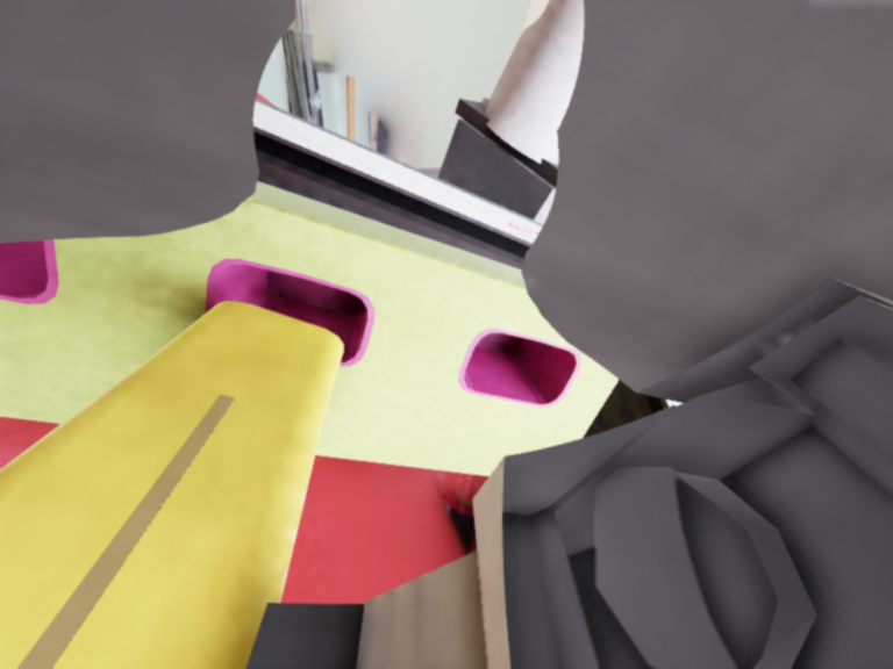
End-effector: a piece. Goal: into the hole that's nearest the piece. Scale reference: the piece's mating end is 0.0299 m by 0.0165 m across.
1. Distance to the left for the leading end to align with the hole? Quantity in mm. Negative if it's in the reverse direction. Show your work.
Leading end at (286, 333), hole at (294, 317)
Gap along the axis ≈ 4.0 mm
Pushed straight in, it lands at (290, 326)
Its miss has a component of 5.1 px to the left
Scale that way ≈ 4.36 px/mm
Offset = 5.1 / 4.36 = 1.2 mm
=> -1.2
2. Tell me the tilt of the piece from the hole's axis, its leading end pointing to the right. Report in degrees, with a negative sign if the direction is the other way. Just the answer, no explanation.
6
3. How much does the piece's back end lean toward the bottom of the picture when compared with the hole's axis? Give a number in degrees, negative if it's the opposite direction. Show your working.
Leading end at (286, 333)
30 mm back along its center line: (214, 443)
If it were straight, that would be at (225, 417)
The difference has a component of 28.6 px toward the bottom of the picture
At about 5.52 px/mm, that's 28.6 / 5.52 = 5.2 mm
Its back end leans asin(5.2 / 30) = 10° that way, so its leading end points toward the top of the picture
=> 10
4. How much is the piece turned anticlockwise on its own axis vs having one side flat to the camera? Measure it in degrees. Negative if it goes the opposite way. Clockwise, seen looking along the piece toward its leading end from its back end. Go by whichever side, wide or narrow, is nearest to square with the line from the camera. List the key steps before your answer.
Across its leading end, its midline runs from (229, 315) to (337, 349)
Square to the camera, that would run from (232, 305) to (333, 357)
So it's rolled about 14° anticlockwise
=> 14
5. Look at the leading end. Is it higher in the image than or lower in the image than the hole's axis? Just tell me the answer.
lower
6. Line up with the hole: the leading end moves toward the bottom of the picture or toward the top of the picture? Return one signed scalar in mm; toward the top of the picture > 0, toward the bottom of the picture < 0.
2.4
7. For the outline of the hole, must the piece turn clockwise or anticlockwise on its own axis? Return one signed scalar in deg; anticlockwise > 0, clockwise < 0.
6
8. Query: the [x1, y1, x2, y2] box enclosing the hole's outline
[213, 264, 367, 362]
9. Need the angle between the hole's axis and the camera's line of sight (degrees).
27°
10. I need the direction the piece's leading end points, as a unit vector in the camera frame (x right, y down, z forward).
[-0.05, -0.57, 0.82]
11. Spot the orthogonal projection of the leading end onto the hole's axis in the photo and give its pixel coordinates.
(289, 323)
